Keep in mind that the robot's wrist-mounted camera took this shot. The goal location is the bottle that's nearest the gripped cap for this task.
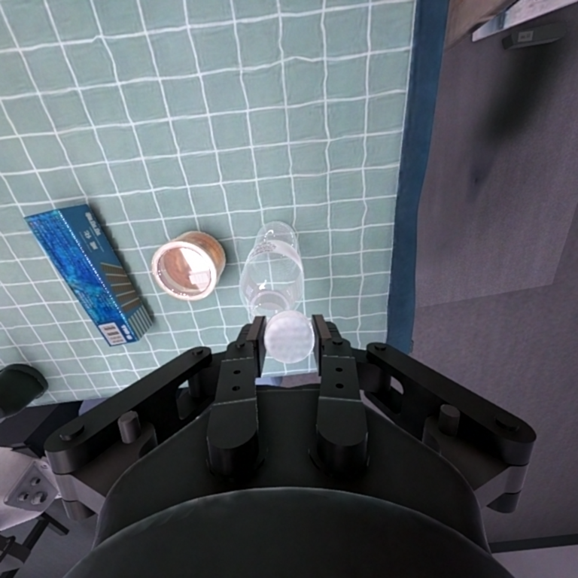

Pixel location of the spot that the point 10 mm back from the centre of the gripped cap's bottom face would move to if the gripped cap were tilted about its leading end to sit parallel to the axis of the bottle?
[289, 341]
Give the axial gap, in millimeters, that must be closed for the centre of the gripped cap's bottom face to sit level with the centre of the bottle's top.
22.4 mm
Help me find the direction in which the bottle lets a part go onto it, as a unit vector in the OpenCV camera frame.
[-0.02, -0.45, 0.89]
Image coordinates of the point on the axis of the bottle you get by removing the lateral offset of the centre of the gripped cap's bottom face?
[266, 337]
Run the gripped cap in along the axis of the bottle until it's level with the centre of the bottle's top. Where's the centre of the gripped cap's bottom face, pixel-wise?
[288, 313]
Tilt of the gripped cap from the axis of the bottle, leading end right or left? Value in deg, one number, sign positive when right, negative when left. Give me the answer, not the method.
+1
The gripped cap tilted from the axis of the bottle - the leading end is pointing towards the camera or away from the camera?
away
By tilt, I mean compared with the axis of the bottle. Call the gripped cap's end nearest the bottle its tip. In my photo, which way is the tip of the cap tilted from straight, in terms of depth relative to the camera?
Away from the camera
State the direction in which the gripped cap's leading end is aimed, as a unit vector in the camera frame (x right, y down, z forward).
[-0.01, -0.23, 0.97]
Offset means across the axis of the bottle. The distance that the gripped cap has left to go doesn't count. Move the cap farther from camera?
Yes
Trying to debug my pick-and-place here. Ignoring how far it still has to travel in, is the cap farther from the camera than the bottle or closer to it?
Closer
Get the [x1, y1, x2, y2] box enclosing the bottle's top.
[250, 302, 286, 332]
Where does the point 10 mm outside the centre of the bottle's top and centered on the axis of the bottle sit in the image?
[268, 326]
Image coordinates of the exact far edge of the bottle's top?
[268, 332]
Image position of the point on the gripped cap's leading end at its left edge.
[265, 331]
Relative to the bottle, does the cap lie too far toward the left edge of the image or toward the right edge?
It lies too far toward the right edge.
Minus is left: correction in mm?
-14.2 mm
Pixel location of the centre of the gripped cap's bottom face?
[289, 332]
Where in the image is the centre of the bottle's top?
[268, 318]
